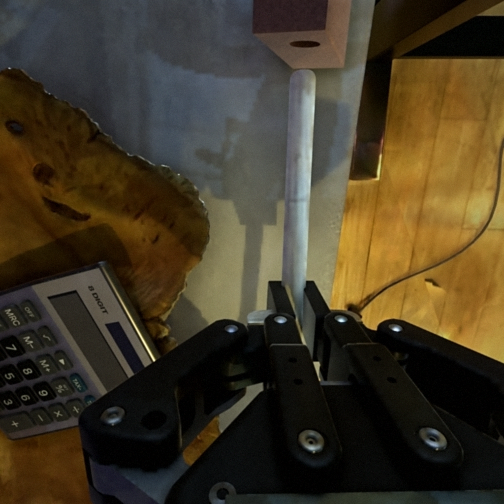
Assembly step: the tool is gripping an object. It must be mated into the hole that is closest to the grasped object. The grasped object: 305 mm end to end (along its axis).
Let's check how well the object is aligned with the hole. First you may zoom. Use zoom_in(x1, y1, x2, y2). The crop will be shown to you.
zoom_in(230, 10, 390, 170)
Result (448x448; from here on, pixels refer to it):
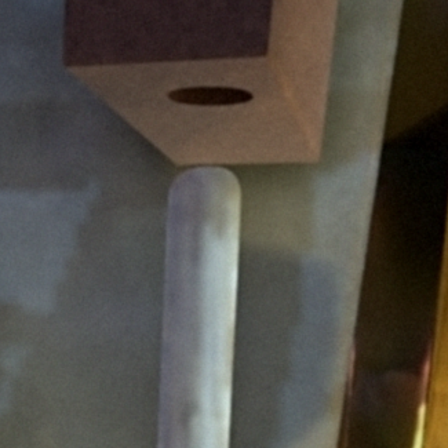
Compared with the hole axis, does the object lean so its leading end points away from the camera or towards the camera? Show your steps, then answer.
If it were straight, the object would be seen about 80° from end-on
It's seen about 71° from end-on
Its back end leans 80 - 71 = 9° towards the camera, so its leading end points away from the camera
Answer: Away
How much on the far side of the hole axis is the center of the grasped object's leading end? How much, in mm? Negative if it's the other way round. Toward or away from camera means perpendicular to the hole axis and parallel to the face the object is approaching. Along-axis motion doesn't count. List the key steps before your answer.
Leading end at (205, 169), hole at (209, 96)
Gap along the axis ≈ 10.5 mm
Pushed straight in, it lands at (212, 92)
Its miss has a component of 4.1 px towards the camera
Scale that way ≈ 1.79 px/mm
Offset = 4.1 / 1.79 = 2.3 mm
Answer: -2.3
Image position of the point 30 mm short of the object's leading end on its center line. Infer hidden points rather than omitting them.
(198, 370)
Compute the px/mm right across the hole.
6.6
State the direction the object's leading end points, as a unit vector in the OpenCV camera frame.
[0.02, -0.99, -0.15]
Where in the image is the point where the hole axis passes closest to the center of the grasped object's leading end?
(203, 172)
